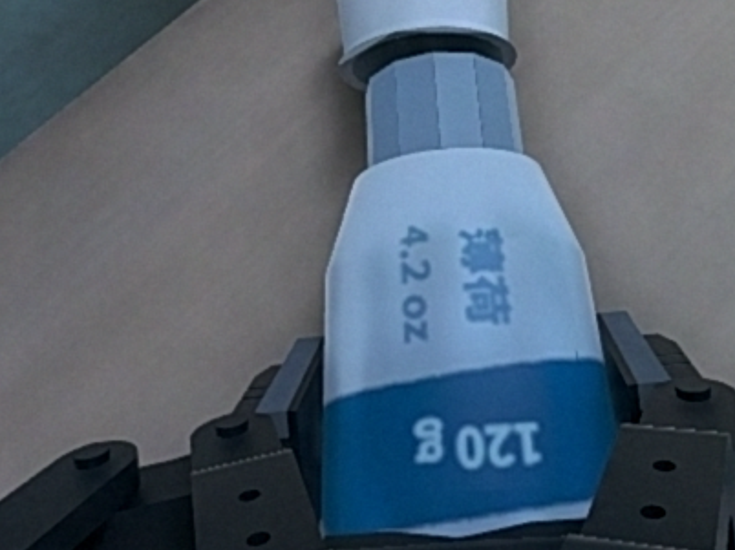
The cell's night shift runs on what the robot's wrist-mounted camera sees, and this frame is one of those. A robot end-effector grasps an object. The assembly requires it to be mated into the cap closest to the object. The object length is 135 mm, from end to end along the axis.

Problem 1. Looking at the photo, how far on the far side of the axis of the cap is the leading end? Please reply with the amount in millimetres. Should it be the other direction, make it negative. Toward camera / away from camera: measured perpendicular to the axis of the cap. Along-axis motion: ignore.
0.3
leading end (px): (439, 88)
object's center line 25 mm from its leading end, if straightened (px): (448, 199)

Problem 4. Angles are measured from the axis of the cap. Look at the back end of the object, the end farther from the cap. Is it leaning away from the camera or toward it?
Toward it

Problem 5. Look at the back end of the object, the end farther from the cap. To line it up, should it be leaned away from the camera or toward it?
Away
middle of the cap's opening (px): (427, 65)
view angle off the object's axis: 62°

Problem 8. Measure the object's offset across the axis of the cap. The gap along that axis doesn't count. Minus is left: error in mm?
2.2 mm

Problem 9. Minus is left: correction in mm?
-2.2 mm
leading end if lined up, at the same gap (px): (429, 88)

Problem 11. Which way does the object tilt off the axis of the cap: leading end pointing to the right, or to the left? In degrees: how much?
0°
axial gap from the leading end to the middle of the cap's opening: 5.6 mm
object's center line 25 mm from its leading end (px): (448, 195)
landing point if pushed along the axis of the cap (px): (437, 64)
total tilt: 6°
